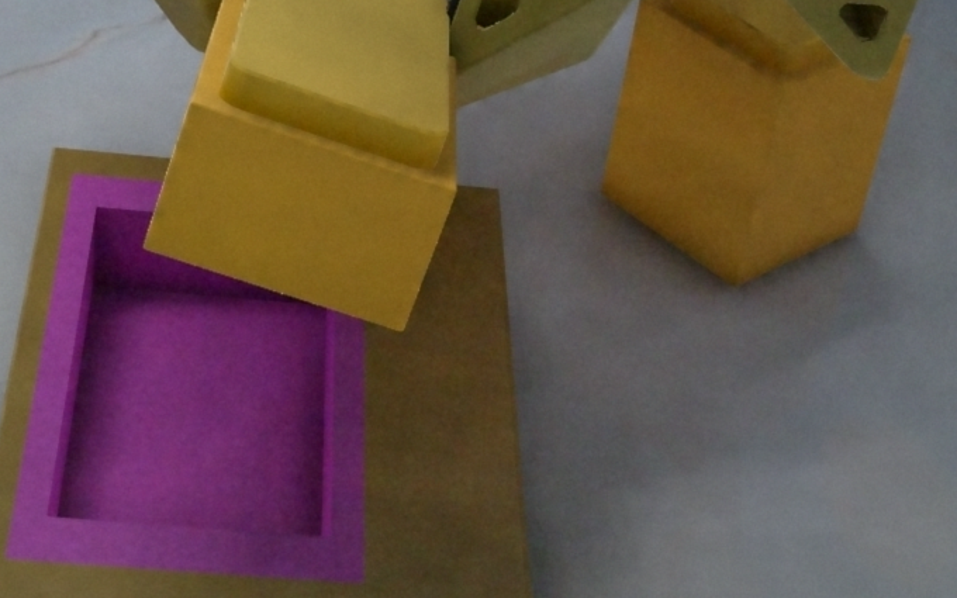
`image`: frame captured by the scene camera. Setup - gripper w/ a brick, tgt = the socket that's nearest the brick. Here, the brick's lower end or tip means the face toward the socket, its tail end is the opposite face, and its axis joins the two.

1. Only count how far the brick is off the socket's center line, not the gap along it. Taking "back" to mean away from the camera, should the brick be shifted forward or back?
forward

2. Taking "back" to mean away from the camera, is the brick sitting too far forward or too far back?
too far back

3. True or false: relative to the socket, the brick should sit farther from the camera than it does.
False

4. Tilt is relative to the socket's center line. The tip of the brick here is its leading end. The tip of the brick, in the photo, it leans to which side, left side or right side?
left

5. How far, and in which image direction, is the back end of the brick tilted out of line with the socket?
12.5° to the right

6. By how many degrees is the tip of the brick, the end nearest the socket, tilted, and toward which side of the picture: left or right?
12.5° to the left

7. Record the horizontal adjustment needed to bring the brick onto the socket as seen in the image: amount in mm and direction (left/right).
9.2 mm left

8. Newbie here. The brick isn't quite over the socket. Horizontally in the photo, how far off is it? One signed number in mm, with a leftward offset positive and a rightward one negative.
-9.2 mm

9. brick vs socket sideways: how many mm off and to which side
9.2 mm, right

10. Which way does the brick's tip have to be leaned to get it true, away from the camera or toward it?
Away

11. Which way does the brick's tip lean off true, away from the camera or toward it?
Toward

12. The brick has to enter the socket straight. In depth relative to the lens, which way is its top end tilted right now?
Away from the lens

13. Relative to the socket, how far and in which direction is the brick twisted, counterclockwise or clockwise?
It's twisted 4.7° clockwise.

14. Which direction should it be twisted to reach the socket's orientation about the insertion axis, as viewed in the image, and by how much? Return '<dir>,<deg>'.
counterclockwise,4.7
